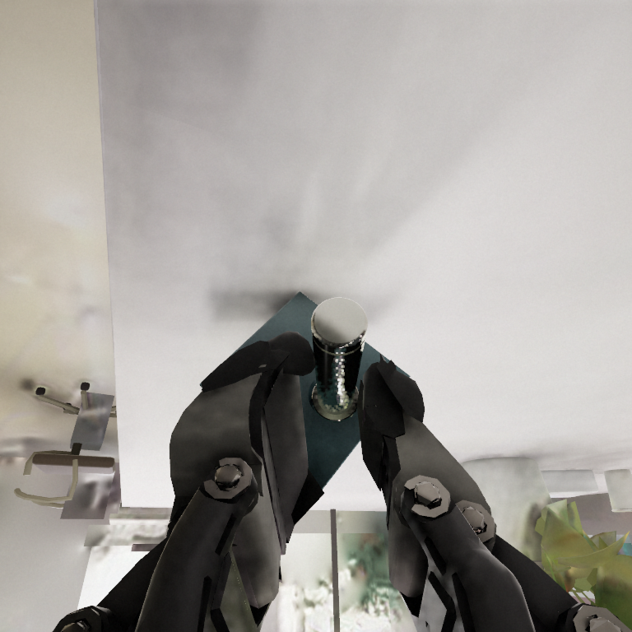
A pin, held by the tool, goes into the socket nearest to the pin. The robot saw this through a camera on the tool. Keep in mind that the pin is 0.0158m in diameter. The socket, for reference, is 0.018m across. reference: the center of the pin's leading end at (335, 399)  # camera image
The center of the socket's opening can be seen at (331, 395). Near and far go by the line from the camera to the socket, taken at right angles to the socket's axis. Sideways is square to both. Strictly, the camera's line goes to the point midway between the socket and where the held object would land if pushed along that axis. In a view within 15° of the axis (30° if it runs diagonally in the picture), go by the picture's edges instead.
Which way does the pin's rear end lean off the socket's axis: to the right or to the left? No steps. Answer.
left

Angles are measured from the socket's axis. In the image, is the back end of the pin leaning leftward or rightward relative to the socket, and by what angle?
Leftward, 5°

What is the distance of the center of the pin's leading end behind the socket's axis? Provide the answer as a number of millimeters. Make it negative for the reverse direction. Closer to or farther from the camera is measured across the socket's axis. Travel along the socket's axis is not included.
-6.7

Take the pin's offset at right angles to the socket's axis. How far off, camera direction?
6.7 mm too close to the camera.

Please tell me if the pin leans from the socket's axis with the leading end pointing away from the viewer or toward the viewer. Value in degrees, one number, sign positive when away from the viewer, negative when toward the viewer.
3

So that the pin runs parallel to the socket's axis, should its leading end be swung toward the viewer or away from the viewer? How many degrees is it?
toward, 3 degrees
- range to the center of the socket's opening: 15.4 cm
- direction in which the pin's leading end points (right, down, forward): [0.03, 0.47, 0.88]
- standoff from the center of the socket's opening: 17.2 mm
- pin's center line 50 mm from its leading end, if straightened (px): (360, 332)
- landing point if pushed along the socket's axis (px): (330, 413)
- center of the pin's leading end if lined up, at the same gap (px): (336, 379)
